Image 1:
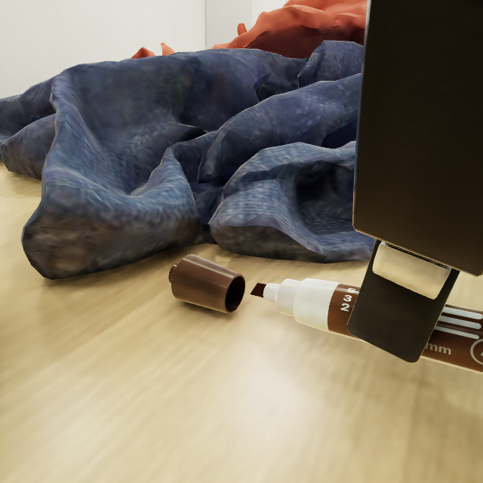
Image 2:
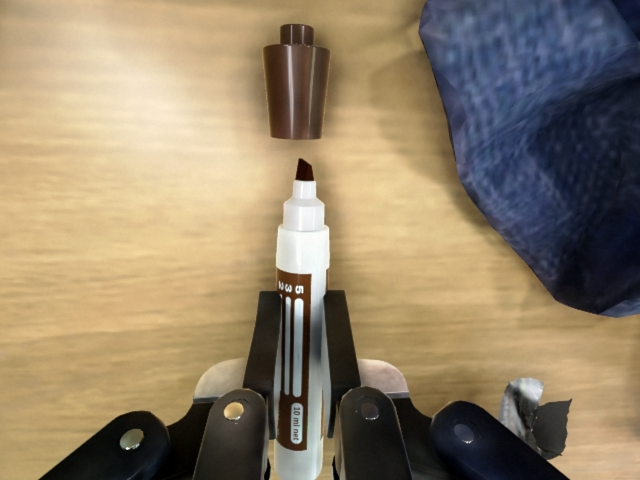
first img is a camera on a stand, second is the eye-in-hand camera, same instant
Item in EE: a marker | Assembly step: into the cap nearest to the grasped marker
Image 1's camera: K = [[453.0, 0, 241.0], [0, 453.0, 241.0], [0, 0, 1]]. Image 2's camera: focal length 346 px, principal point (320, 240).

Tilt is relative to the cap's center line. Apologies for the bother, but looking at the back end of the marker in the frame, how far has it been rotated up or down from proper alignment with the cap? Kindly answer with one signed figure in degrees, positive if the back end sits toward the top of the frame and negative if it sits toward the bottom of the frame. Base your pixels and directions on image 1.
+4.5°

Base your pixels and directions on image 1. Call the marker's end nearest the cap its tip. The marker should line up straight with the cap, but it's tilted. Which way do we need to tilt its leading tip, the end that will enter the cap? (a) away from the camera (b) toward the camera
b

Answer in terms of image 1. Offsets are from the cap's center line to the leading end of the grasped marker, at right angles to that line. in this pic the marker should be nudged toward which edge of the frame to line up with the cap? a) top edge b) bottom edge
b
